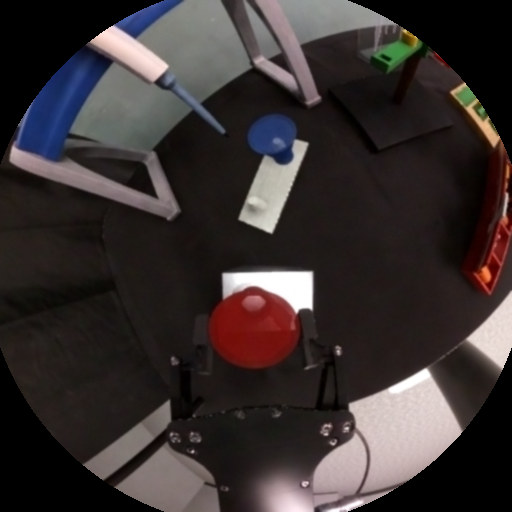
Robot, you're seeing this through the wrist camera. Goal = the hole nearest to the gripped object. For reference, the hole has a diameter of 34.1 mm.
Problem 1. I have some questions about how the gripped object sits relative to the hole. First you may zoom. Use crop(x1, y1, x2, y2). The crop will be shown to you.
crop(200, 240, 300, 340)
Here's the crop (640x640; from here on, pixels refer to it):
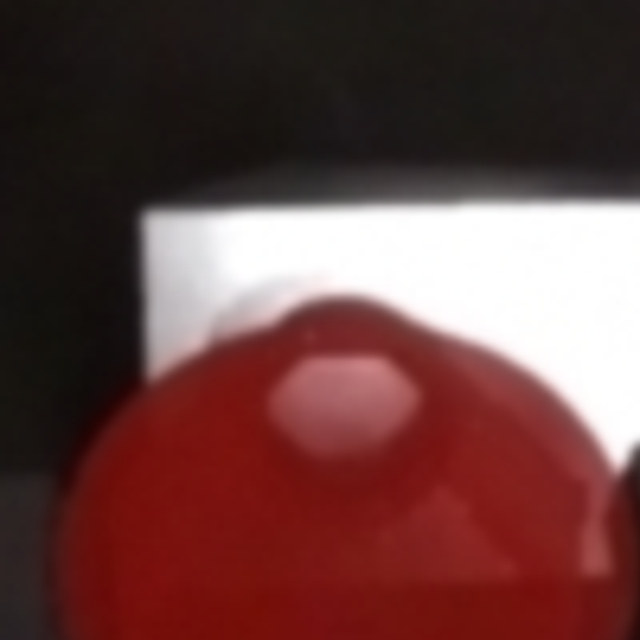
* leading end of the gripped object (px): [344, 388]
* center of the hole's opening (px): [323, 387]
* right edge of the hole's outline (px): [448, 386]
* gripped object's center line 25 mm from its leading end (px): [345, 455]
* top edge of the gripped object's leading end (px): [344, 292]
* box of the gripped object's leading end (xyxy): [244, 292, 443, 479]
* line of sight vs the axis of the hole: 12°
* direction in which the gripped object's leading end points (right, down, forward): [-0.02, -0.07, 1.00]
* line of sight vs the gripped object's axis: 18°
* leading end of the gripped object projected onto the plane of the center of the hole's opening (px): [344, 386]
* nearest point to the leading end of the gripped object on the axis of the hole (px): [323, 389]
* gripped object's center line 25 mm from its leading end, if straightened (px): [347, 434]
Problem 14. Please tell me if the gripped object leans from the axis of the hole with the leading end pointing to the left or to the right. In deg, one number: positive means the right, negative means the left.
0
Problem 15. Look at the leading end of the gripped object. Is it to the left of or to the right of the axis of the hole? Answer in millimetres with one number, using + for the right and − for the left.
+2.9
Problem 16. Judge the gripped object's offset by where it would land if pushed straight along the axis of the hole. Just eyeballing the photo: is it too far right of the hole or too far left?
It's too far right.
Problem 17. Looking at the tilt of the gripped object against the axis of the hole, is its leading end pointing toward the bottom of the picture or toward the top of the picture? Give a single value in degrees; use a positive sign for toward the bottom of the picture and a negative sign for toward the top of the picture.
-6
